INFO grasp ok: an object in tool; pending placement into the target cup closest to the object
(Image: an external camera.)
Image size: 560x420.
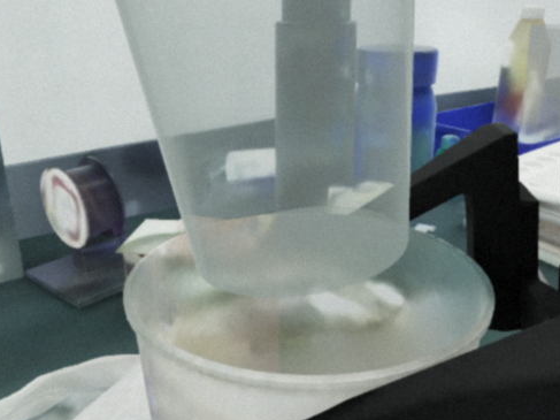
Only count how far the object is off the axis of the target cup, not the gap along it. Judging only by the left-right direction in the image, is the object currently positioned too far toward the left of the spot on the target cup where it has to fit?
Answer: Yes
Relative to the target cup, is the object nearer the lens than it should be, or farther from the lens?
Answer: Farther
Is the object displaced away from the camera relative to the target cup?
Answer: Yes
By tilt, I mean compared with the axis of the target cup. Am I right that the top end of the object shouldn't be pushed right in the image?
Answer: No
